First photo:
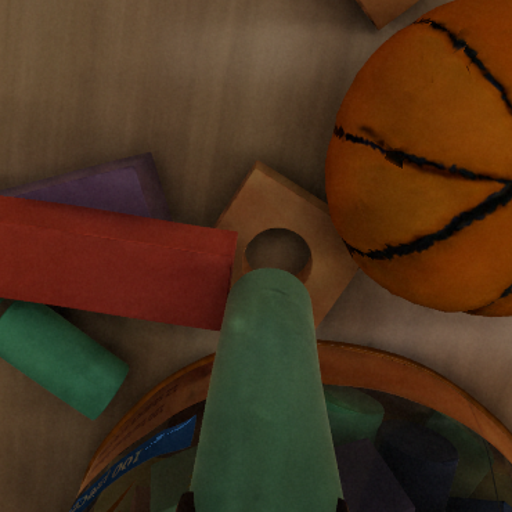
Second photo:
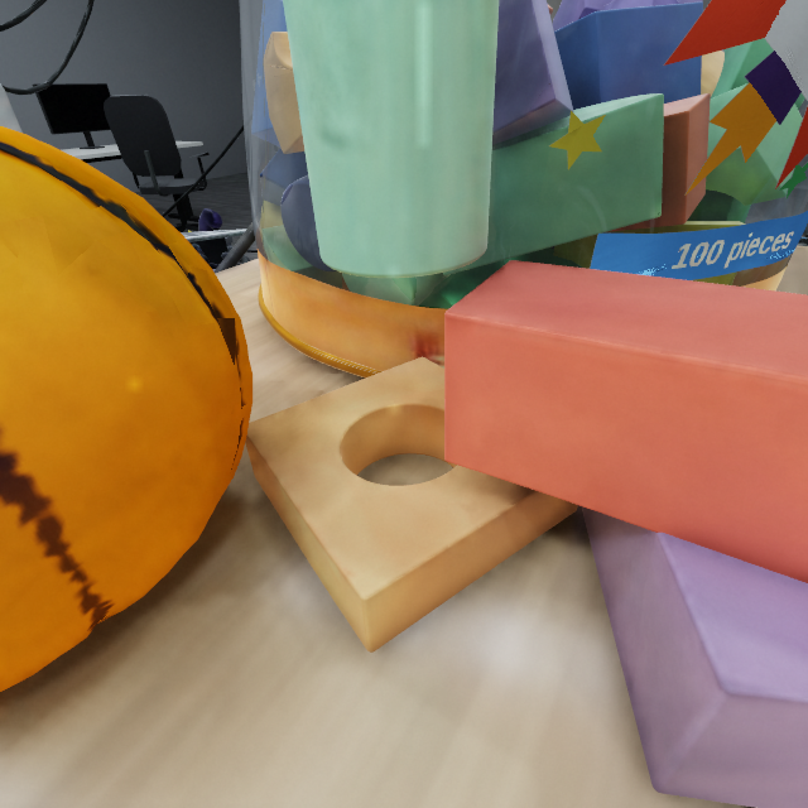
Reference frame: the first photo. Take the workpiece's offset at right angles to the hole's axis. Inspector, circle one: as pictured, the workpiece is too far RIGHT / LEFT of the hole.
Left
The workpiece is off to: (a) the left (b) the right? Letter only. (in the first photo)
a
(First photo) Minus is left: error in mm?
-3 mm
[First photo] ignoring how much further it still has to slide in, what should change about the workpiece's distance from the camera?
make it farther
